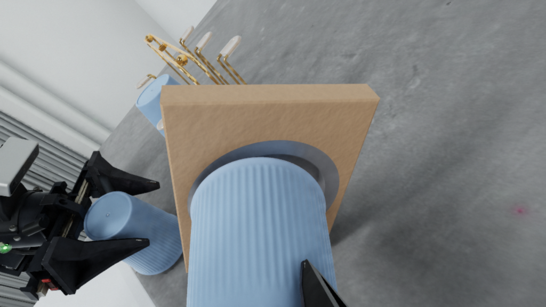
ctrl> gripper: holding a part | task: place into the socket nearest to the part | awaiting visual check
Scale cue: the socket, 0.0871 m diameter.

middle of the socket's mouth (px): [266, 200]
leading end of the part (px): [259, 213]
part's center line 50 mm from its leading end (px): [262, 282]
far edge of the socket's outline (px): [274, 234]
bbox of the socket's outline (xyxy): [204, 154, 325, 237]
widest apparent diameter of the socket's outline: 123 px
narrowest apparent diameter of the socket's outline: 79 px
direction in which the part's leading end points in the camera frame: [-0.07, -0.51, 0.86]
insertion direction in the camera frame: [-0.21, -0.64, 0.74]
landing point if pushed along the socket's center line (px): [253, 190]
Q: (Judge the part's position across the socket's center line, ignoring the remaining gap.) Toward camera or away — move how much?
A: 14.0 mm away from the camera.
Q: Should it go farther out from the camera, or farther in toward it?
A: Farther out from the camera, 14.0 mm.
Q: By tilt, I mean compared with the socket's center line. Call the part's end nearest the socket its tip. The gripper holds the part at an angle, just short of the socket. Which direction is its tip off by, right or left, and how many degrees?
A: Right, 6 degrees
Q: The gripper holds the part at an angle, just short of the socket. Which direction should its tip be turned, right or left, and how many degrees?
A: Left, 6 degrees
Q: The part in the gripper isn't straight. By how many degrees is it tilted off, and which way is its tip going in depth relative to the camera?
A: 11°, tip away from the camera
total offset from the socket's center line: 15.6 mm
